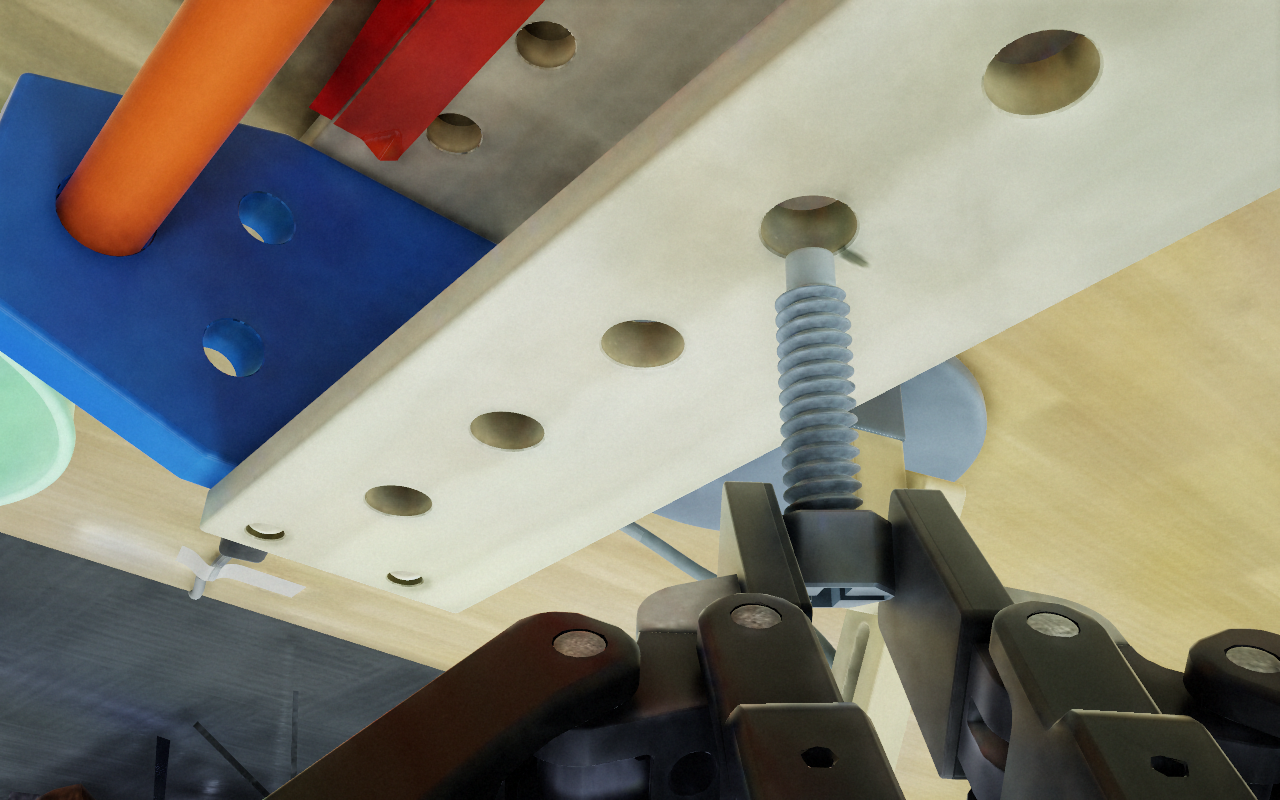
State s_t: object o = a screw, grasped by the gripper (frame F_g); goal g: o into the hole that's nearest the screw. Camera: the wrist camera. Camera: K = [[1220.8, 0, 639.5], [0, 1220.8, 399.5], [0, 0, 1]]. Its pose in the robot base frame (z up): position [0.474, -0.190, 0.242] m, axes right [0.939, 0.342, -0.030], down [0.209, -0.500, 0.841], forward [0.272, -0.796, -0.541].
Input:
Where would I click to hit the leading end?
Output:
[809, 256]
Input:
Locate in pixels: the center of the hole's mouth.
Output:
[808, 229]
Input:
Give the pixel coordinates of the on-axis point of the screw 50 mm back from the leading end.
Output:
[827, 588]
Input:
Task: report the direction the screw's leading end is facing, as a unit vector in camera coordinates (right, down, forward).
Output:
[-0.01, -0.95, 0.32]
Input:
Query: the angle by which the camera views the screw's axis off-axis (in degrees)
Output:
65°
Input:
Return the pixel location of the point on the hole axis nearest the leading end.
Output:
[809, 248]
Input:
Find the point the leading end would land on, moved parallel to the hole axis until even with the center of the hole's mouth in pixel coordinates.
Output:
[808, 236]
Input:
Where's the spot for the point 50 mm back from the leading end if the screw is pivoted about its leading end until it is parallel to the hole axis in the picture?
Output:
[827, 560]
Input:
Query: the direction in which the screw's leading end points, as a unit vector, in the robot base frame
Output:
[-0.11, 0.21, -0.97]
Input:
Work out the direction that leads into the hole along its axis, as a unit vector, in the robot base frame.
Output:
[0.00, 0.00, -1.00]
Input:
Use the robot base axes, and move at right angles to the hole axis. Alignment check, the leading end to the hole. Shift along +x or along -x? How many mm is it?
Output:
-x, 0.7 mm
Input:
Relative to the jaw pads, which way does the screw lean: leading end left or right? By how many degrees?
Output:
left, 1°
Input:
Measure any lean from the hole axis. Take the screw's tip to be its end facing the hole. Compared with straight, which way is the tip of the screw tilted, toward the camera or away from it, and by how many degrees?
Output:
Toward the camera, 14°
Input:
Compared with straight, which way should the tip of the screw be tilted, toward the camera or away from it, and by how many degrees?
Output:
Away from the camera, 14°
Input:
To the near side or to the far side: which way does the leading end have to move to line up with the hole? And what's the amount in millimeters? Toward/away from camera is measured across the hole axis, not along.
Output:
near side, 1.8 mm
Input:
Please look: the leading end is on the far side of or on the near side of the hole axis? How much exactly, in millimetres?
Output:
far side, 1.8 mm
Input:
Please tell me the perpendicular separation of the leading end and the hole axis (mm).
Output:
1.8 mm
